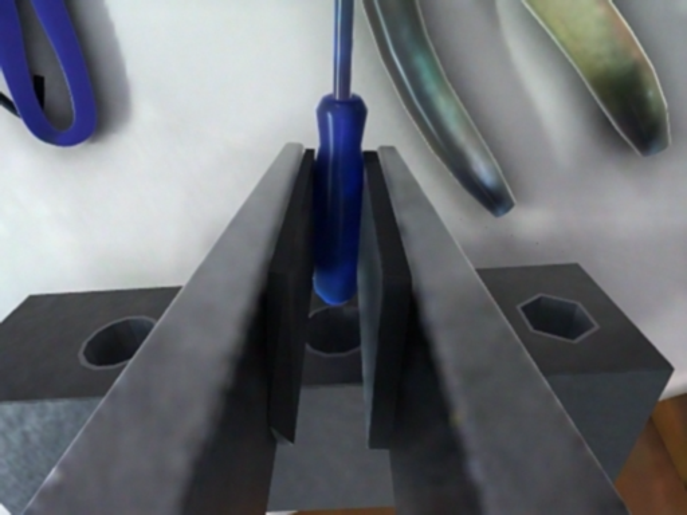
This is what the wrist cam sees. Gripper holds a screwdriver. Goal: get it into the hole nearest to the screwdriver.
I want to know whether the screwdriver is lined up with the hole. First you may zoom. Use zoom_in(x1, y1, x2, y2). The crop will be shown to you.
zoom_in(230, 110, 550, 430)
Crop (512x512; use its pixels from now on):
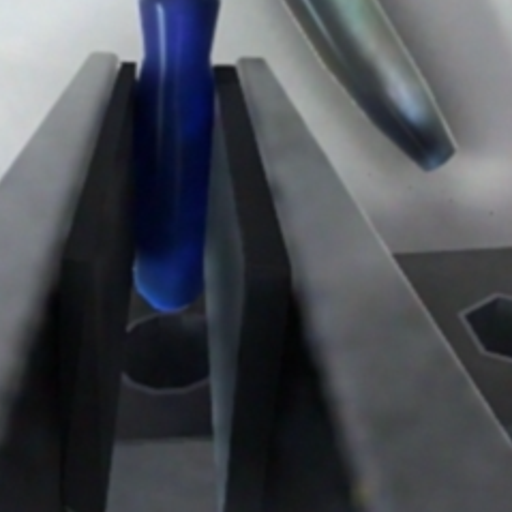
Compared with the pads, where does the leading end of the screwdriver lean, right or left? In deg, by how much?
0.1° left
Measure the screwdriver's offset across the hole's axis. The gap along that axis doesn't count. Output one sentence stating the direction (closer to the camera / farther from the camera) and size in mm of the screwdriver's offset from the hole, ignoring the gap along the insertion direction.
The screwdriver is 8.7 mm farther from the camera.
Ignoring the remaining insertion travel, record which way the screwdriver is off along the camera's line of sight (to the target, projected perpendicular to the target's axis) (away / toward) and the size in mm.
Away, 8.7 mm
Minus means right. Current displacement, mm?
-0.8 mm
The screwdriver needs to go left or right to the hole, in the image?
Left
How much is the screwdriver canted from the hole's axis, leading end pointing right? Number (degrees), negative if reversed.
-4.8
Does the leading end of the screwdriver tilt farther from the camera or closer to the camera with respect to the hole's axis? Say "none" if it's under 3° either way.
Farther
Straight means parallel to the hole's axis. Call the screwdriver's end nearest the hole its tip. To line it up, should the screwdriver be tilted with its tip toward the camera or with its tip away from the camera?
Tilt it 9.1° with its tip toward the camera.
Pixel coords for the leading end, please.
(170, 293)
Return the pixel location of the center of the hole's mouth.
(170, 349)
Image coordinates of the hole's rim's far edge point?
(167, 314)
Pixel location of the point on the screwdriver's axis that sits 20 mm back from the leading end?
(173, 194)
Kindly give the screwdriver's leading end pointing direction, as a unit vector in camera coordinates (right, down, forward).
[-0.03, 0.76, 0.65]
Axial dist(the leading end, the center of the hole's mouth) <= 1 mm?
No
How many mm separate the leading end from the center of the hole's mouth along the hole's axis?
4.1 mm
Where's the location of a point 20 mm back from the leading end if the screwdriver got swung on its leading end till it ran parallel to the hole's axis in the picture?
(160, 183)
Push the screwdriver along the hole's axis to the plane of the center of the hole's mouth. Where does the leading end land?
(172, 313)
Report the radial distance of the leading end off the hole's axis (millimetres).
8.8
